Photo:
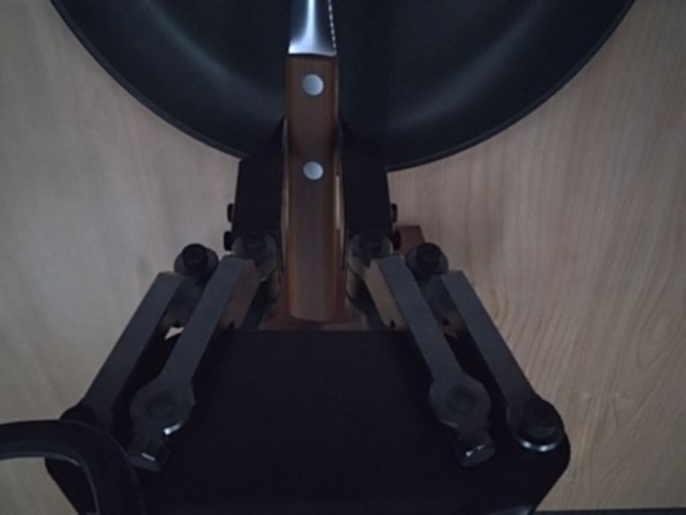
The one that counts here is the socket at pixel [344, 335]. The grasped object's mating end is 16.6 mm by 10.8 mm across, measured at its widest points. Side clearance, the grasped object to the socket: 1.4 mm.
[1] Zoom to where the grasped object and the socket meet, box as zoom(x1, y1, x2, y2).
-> zoom(190, 180, 400, 390)
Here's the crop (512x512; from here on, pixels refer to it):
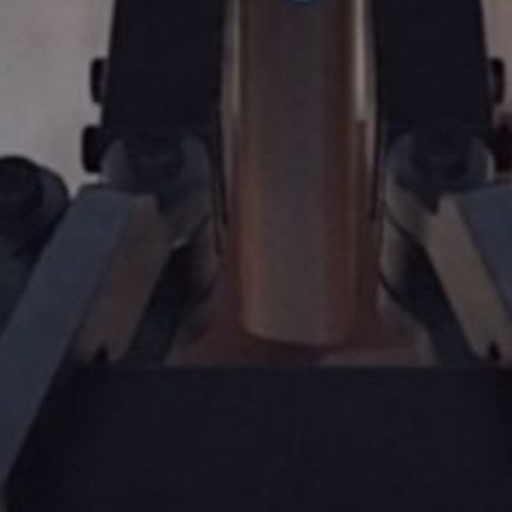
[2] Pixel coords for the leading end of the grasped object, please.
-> [298, 323]
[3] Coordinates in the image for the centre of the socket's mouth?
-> [376, 379]
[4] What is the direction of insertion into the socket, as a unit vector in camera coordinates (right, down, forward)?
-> [-0.02, 0.79, 0.61]
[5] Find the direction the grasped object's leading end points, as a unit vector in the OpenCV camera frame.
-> [-0.03, 0.79, 0.61]
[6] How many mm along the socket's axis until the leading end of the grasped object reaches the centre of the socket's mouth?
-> 12 mm
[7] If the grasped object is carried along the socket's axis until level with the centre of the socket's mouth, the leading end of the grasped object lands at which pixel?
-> [298, 378]
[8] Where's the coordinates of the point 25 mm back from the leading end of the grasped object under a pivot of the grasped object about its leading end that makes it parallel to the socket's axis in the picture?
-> [297, 193]
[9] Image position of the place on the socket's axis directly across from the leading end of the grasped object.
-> [378, 323]
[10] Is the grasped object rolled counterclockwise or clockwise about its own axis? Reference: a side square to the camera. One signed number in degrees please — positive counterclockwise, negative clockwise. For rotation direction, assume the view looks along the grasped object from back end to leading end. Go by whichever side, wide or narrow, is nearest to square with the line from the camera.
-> -13.0
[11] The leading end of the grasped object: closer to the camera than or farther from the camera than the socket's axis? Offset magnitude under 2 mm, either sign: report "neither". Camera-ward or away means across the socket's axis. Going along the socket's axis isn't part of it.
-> neither
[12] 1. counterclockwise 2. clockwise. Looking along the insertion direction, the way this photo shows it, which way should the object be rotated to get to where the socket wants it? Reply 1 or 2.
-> 1
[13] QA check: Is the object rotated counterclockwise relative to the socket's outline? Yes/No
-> No
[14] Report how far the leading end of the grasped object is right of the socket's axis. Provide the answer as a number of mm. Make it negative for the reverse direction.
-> -12
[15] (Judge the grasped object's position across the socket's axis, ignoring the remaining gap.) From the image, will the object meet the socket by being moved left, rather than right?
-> No
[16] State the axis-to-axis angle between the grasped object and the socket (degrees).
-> 0.4
